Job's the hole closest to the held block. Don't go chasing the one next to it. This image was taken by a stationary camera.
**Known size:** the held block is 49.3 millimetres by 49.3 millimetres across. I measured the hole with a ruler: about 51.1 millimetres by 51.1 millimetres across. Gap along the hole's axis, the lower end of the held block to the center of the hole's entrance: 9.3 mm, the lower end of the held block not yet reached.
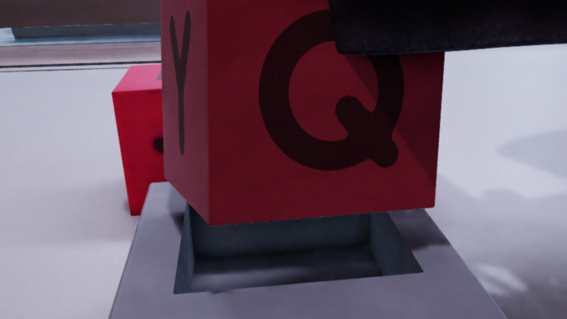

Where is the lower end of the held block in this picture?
(286, 191)

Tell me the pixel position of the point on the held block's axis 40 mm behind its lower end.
(289, 16)

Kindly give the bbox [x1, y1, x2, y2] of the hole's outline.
[172, 182, 424, 294]

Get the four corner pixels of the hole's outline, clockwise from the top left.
(187, 196), (369, 182), (424, 272), (172, 294)

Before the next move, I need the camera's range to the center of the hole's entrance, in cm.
14.6 cm

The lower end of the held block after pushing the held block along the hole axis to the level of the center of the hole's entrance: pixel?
(288, 227)

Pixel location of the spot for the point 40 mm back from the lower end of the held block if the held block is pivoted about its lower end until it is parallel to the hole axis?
(279, 17)

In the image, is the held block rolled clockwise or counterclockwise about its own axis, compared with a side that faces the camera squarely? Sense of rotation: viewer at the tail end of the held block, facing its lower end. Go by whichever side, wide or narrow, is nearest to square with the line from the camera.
Counterclockwise

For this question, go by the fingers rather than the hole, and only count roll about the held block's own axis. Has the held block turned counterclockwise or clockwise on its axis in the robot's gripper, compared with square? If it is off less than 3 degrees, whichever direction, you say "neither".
Counterclockwise

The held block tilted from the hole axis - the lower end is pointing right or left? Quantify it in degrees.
Left, 3.4 degrees

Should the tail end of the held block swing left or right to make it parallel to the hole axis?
Left

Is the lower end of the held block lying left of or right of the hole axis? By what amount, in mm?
0.0 mm

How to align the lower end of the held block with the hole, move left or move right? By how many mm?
0.0 mm

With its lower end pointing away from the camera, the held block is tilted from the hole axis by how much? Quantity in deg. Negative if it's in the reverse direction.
-10.1

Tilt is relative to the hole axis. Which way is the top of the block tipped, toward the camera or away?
away

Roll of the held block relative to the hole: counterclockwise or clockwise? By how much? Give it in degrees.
Counterclockwise, 15.4 degrees
